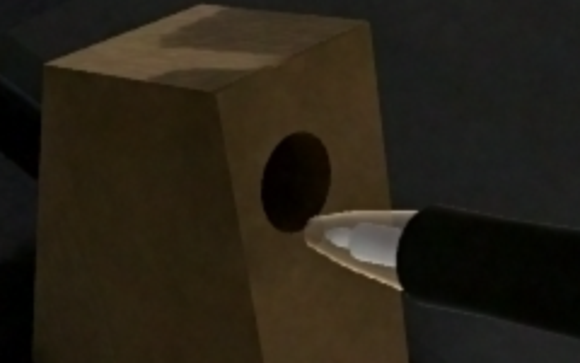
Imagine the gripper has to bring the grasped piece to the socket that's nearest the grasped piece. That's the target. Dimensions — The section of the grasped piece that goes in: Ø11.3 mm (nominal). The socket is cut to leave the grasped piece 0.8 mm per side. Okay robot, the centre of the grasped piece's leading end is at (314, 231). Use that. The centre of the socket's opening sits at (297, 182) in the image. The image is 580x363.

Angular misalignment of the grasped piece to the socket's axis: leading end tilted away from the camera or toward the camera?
Away
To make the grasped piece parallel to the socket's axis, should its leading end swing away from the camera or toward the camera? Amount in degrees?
Toward, 2.6°
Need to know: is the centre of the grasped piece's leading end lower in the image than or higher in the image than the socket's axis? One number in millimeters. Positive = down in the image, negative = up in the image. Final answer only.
5.4
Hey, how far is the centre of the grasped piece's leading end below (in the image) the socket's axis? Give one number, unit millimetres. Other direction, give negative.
5.4
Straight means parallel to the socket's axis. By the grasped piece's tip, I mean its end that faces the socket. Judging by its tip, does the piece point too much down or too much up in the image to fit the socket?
down
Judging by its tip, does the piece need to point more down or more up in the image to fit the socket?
up
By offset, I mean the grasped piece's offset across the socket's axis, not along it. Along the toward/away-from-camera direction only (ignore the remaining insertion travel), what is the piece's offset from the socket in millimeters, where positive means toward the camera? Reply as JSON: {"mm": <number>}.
{"mm": 1.8}
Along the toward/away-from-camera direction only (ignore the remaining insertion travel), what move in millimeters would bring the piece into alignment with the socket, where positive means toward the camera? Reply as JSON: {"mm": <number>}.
{"mm": -1.8}
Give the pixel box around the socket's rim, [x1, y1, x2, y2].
[261, 131, 330, 233]
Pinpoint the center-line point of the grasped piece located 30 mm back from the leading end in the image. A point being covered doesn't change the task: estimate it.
(523, 272)
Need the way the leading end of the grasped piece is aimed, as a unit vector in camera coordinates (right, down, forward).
[-0.74, -0.15, 0.66]
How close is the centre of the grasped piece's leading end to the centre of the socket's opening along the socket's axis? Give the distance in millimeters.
6.0 mm
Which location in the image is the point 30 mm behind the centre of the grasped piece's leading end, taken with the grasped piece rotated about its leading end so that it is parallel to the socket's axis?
(527, 285)
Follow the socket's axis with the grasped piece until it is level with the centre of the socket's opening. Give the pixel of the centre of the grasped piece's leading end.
(277, 222)
